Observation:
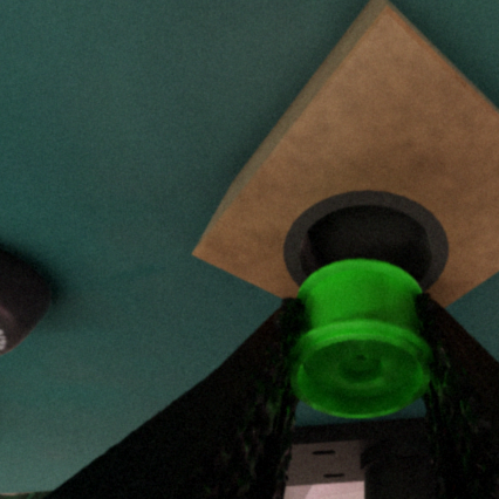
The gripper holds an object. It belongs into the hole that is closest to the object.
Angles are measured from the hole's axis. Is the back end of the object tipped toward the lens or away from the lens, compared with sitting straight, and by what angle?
Toward the lens, 4°
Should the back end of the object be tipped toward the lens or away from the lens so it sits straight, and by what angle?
Away from the lens, 4°
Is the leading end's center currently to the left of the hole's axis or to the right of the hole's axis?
left
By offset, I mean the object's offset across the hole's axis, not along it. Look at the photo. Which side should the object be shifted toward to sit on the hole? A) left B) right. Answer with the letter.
B
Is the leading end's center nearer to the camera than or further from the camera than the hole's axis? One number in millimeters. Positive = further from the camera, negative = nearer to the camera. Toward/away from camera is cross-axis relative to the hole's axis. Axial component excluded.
10.7
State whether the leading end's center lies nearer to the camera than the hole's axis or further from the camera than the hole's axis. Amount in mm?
10.7 mm further
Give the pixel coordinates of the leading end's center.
[360, 302]
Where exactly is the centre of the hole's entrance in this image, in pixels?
[366, 258]
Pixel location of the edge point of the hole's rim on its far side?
[366, 301]
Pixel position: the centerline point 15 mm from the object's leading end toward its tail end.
[360, 352]
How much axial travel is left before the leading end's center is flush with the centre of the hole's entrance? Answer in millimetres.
6.1 mm
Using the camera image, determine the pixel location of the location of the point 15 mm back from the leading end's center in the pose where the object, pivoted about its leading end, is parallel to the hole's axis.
[360, 355]
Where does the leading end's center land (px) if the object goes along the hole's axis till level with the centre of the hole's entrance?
[360, 285]
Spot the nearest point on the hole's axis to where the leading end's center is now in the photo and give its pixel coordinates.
[366, 275]
